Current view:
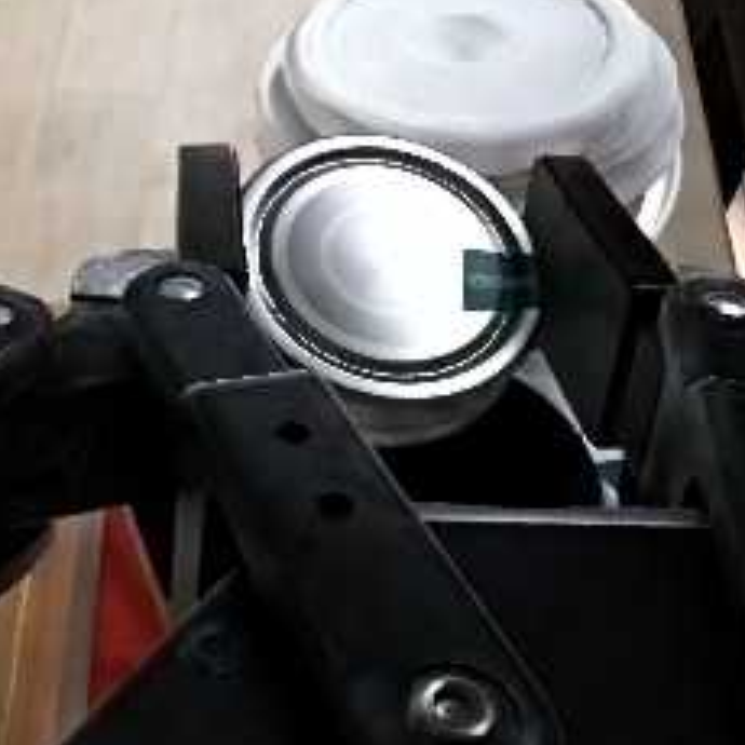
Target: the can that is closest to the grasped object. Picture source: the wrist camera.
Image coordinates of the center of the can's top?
(456, 484)
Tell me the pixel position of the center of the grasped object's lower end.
(365, 309)
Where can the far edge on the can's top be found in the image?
(481, 363)
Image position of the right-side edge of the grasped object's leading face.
(515, 358)
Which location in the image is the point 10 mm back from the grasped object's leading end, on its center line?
(381, 270)
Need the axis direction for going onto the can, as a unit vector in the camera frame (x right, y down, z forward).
[0.02, 0.63, 0.78]
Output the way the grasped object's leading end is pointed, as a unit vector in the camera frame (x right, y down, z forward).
[-0.10, 0.60, 0.80]
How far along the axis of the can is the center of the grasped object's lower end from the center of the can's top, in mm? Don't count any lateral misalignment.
6 mm
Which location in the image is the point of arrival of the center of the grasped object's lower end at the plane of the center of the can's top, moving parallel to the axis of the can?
(361, 332)
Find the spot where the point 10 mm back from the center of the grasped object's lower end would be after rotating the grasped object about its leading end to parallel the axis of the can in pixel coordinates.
(372, 267)
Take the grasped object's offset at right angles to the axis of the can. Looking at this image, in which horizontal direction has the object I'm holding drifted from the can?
To the left.
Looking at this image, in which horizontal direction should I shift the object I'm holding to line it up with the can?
To the right.
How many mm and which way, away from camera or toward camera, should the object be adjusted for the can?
19 mm toward the camera.
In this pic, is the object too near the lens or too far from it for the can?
Too far
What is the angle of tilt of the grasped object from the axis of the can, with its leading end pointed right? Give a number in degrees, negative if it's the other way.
-7
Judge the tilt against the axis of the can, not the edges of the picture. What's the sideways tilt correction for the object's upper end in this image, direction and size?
Left, 7°
